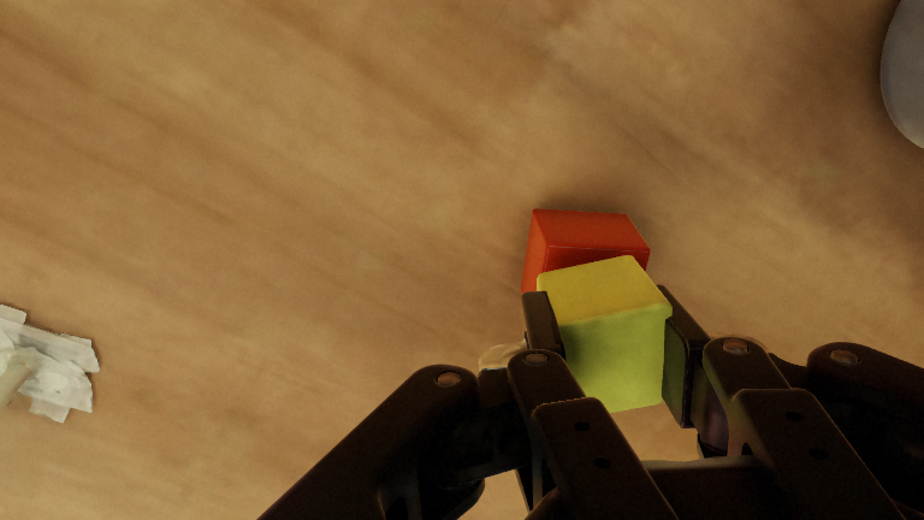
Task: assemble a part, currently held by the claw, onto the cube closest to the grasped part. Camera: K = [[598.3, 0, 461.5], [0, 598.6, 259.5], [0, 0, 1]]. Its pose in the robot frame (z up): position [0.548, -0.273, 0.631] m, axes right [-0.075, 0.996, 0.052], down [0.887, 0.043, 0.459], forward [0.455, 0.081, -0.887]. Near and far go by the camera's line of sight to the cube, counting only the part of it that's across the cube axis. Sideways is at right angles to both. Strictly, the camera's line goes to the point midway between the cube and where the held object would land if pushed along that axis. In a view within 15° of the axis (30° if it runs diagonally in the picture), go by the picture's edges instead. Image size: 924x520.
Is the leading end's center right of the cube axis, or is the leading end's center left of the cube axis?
left

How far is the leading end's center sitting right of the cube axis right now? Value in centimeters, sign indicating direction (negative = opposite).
-0.4

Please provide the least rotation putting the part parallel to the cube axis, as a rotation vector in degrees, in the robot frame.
[-3, 6, 0]

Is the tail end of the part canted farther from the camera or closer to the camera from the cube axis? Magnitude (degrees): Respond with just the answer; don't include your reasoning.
7 degrees closer

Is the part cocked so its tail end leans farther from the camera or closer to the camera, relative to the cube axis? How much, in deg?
7 degrees closer

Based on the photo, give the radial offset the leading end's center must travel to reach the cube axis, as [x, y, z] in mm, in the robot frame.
[0.6, 4.5, 0.0]

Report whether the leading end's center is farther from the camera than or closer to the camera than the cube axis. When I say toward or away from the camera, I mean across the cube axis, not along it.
closer

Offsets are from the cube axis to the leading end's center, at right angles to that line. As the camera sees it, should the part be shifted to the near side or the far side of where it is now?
the far side

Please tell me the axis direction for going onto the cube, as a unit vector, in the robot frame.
[0.00, 0.00, -1.00]

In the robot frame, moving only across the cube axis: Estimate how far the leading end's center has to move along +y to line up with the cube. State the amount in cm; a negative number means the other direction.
0.5
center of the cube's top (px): [590, 293]
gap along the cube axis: 1.0 cm
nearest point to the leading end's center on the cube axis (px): [598, 309]
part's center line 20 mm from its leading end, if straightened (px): [601, 346]
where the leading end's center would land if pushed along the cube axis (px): [576, 290]
